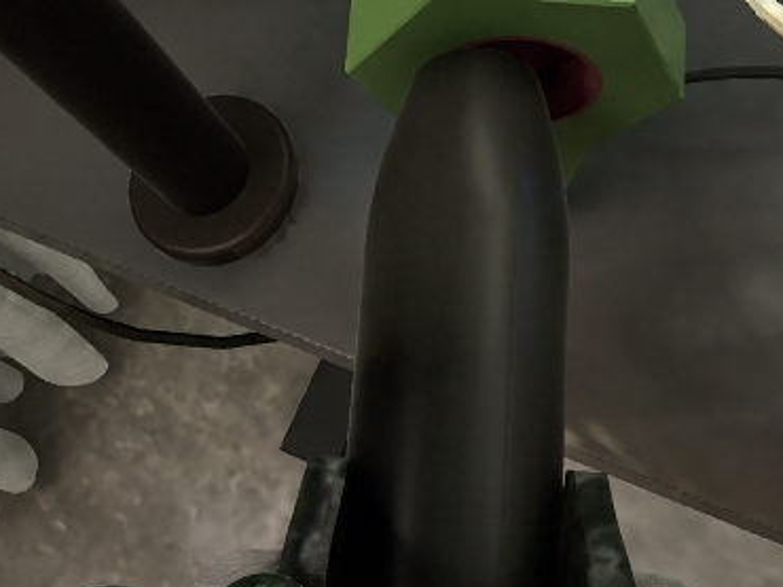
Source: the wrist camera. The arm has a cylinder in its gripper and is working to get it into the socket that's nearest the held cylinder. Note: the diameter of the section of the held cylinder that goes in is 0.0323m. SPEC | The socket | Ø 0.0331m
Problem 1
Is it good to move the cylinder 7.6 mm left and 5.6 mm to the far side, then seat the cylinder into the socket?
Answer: Not yet. That move goes the wrong way. Move the cylinder 7.6 mm right and 5.6 mm to the far side. Then guide it straight in.
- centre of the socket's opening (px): (514, 86)
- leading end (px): (476, 79)
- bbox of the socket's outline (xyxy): [435, 40, 595, 125]
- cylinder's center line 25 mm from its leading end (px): (469, 197)
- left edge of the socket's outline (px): (432, 83)
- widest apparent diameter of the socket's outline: 161 px
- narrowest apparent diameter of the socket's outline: 85 px
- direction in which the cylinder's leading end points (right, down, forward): [0.07, -0.97, 0.23]
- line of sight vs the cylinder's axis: 59 degrees
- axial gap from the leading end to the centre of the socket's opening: 2.0 mm
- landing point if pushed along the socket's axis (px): (477, 70)
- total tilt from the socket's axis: 1 degree
